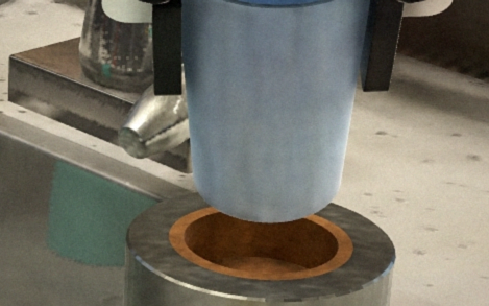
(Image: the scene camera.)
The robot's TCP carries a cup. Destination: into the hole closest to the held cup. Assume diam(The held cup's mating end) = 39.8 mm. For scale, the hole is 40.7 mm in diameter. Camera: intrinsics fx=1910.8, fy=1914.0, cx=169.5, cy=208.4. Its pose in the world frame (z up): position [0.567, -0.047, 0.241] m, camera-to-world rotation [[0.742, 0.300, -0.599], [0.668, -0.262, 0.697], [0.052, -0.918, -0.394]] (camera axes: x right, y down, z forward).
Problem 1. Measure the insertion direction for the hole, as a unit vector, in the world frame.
[0.00, 0.00, -1.00]
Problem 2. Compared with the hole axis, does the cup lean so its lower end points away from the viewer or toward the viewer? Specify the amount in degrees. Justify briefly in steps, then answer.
If it were straight, the cup would be seen about 68° from end-on
It's seen about 54° from end-on
Its tail end leans 68 - 54 = 14° toward the viewer, so its lower end points away from the viewer
Answer: 14° away
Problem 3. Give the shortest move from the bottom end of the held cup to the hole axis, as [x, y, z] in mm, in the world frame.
[-2.5, 2.7, 0.0]
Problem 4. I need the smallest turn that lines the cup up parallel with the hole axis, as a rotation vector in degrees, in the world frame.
[-12, -7, 0]
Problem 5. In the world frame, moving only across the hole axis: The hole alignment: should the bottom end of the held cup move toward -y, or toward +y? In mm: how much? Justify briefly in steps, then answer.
Move to the right ≈ -0.3 mm, along [0.79, 0.61, 0.00]
Move away from the viewer ≈ 3.7 mm, along [-0.61, 0.79, 0.00]
y: -0.3 × 0.61 + 3.7 × 0.79 = 2.7 mm
Answer: 2.7 mm +y
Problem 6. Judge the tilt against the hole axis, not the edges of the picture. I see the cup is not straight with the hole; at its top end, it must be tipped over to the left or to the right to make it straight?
It must be tipped to the right.
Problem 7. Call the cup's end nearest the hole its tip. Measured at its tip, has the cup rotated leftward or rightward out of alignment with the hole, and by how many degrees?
Rightward, 2°
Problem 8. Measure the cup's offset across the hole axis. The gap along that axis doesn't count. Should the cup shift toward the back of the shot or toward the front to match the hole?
Toward the back
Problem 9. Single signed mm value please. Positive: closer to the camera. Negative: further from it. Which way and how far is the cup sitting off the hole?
3.7
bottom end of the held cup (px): (266, 180)
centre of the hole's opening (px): (260, 240)
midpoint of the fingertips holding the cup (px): (269, 64)
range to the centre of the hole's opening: 50.2 cm
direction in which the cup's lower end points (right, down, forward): [0.00, 0.80, 0.61]
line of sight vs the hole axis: 66°
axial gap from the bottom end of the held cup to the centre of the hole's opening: 18.6 mm
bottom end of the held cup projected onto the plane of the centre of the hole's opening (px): (261, 246)
